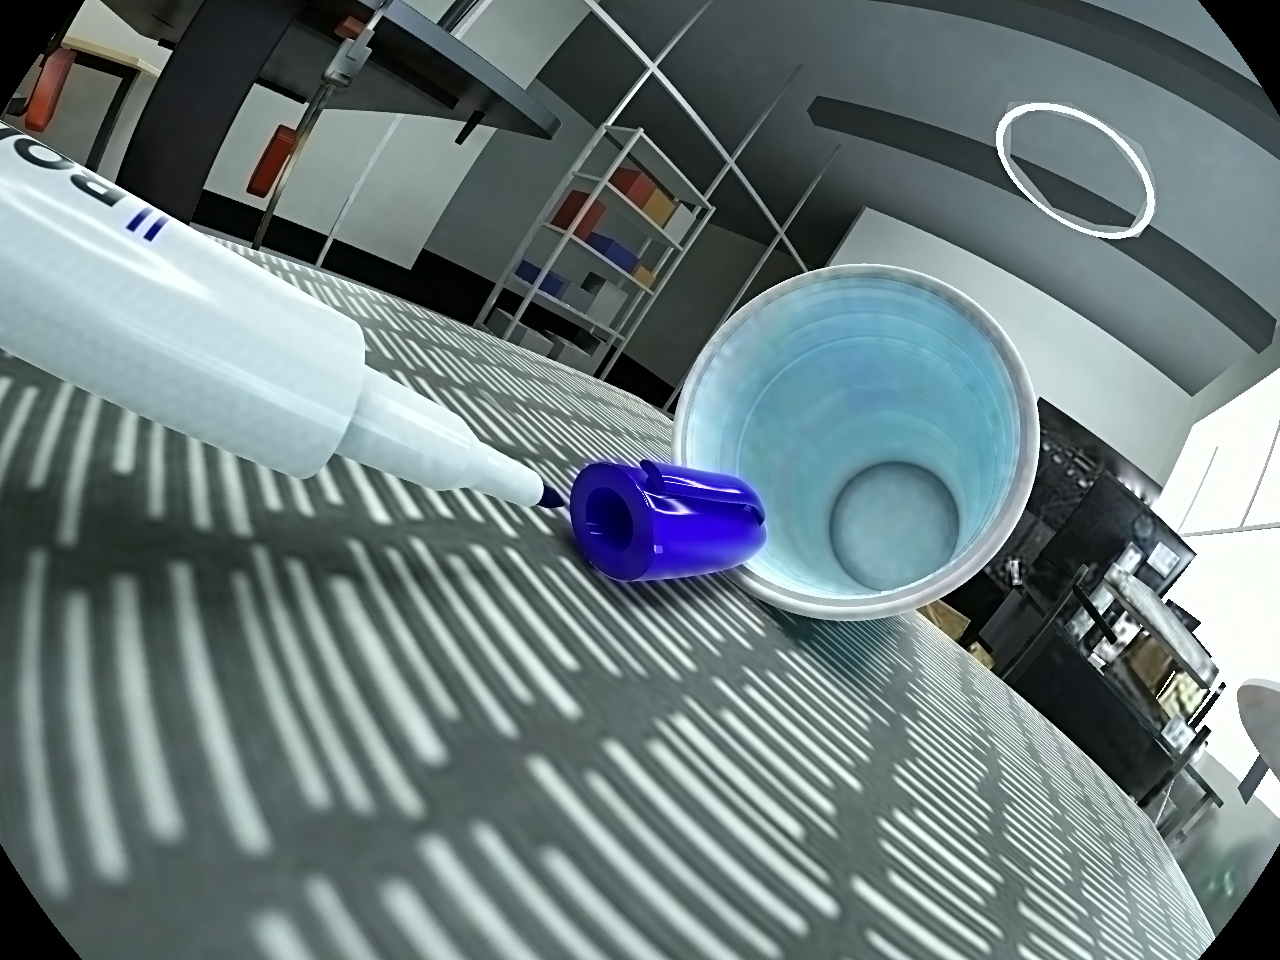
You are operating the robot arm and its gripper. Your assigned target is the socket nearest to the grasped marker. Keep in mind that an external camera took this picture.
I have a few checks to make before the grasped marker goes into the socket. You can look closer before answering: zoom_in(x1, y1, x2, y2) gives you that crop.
zoom_in(380, 350, 760, 730)
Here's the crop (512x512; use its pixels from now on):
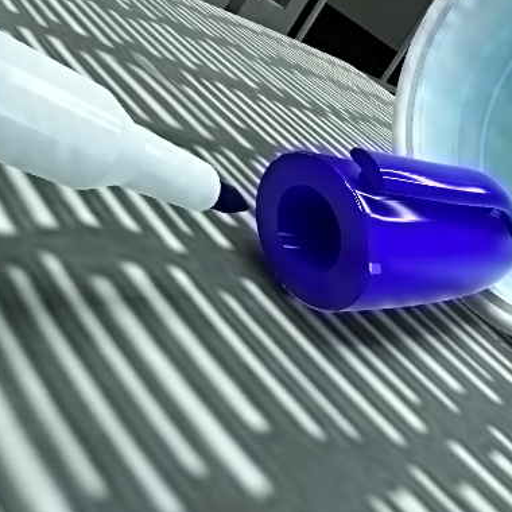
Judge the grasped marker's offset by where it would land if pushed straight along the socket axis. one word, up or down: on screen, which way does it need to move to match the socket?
down
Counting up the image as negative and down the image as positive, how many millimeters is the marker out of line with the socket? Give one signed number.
-1.8 mm
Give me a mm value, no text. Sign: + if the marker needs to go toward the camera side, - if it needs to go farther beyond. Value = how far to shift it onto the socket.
-3.0
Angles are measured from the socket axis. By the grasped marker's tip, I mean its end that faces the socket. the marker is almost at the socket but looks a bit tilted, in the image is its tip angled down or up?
its tip is angled down.
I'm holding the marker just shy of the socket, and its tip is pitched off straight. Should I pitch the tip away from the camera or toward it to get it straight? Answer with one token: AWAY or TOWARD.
TOWARD
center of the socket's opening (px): (308, 228)
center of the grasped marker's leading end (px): (247, 207)
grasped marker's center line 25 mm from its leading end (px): (60, 125)
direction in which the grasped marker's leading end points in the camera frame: [0.48, 0.29, 0.83]
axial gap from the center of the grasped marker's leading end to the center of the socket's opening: 13.2 mm
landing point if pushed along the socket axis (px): (328, 215)
